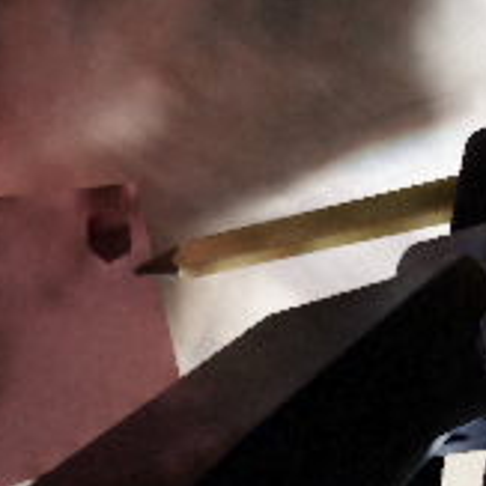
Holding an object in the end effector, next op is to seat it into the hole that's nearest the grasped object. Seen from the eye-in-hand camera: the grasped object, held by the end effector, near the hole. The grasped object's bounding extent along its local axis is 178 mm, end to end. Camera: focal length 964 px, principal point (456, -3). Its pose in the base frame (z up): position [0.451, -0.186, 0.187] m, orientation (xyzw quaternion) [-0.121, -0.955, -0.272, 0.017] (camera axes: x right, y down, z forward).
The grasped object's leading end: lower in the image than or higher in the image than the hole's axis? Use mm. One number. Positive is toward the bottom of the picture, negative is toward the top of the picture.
9.0
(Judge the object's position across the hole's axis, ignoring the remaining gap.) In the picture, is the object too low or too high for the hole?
It's too low in the picture.
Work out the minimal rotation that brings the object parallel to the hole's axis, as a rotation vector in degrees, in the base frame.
[3, -8, 0]
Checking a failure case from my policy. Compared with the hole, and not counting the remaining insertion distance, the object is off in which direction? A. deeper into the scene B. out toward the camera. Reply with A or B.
A
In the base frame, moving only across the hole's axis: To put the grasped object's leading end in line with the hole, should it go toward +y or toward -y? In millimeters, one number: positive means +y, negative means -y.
-8.1
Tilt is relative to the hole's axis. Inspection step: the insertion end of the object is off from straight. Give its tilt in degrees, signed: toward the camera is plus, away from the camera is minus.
-7°
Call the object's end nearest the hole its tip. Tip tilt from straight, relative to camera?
7° away from the camera.
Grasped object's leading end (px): (137, 271)
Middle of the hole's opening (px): (109, 235)
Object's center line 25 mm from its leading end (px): (219, 252)
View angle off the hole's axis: 43 degrees
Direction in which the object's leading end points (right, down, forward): [-0.81, 0.29, 0.51]
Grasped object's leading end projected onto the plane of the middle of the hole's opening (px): (131, 274)
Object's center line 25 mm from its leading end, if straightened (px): (225, 235)
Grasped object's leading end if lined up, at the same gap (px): (114, 233)
